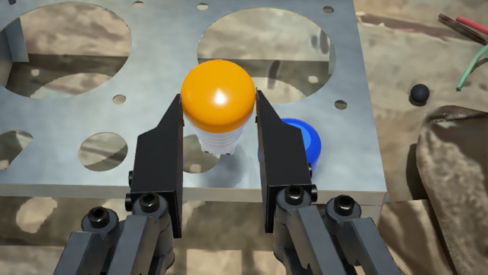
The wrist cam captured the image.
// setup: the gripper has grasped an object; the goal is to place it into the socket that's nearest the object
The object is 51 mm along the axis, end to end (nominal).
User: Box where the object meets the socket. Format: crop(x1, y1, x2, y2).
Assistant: crop(130, 30, 340, 240)
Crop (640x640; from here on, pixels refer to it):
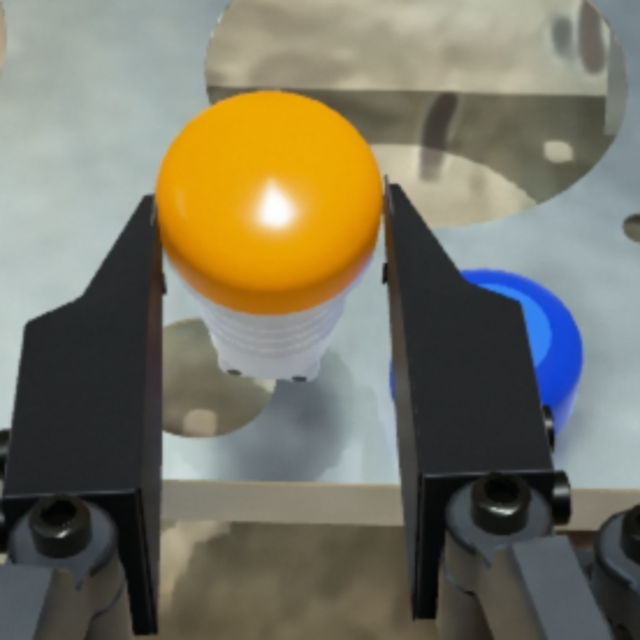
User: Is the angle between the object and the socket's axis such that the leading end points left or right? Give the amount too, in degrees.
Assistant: 0°
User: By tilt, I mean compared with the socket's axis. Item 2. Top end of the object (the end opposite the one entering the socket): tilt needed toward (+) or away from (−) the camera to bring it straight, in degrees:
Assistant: -14°
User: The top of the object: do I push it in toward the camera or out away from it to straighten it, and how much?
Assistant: Out away from the camera, 14 degrees
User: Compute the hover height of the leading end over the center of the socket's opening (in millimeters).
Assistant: 3 mm
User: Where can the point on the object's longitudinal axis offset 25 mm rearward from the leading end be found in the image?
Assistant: [270, 270]
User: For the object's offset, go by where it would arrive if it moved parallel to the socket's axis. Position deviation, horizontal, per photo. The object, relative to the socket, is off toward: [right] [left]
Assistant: Right
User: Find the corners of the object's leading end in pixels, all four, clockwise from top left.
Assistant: [229, 305], [322, 314], [315, 387], [219, 377]
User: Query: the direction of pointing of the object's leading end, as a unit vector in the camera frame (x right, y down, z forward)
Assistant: [-0.04, 0.40, 0.91]
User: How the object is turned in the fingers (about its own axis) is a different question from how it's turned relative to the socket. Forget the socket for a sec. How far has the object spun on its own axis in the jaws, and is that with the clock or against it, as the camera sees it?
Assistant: 8 degrees with the clock
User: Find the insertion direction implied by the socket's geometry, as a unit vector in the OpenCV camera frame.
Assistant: [-0.03, 0.61, 0.79]
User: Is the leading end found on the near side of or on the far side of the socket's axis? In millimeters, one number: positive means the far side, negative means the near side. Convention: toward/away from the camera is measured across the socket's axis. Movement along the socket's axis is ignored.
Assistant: 3
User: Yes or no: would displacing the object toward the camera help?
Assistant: Yes
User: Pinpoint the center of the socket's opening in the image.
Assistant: [201, 376]
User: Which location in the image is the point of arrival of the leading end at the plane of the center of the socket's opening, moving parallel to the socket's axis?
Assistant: [271, 358]
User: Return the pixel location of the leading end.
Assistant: [271, 345]
